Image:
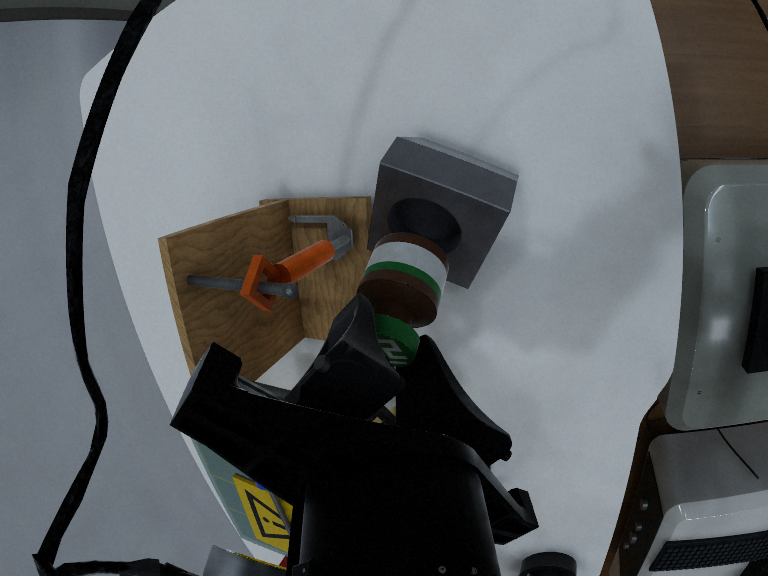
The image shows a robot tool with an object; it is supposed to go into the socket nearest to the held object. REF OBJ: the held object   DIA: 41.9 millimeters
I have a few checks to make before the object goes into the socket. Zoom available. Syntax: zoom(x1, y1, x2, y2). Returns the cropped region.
zoom(310, 180, 520, 390)
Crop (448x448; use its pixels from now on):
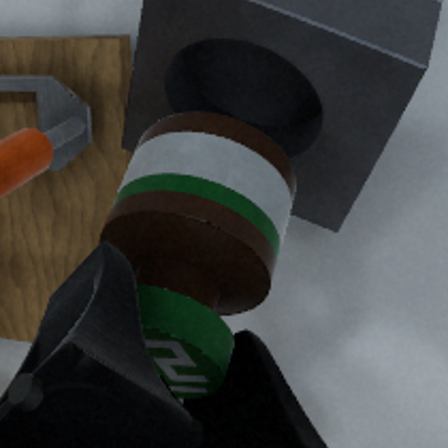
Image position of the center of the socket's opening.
x=242, y=103
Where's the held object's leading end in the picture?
x=217, y=166
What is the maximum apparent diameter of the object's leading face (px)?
161
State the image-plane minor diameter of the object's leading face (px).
100
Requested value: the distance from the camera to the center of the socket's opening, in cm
22.8 cm
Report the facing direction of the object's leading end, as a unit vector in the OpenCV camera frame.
[0.29, -0.79, 0.55]
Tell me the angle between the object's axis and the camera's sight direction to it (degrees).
52
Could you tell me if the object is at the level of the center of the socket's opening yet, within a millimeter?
no
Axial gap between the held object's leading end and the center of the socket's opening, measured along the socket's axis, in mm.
19.8 mm
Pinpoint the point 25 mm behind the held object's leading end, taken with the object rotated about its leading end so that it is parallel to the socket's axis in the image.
x=183, y=242
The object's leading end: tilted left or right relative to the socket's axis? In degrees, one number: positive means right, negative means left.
-4
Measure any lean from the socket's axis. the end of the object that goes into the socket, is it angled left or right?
left
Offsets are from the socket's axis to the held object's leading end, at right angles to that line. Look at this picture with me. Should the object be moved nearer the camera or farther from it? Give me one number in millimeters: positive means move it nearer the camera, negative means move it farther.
+4.1 mm
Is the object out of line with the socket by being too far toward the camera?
No
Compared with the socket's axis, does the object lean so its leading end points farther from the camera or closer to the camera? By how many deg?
1° farther
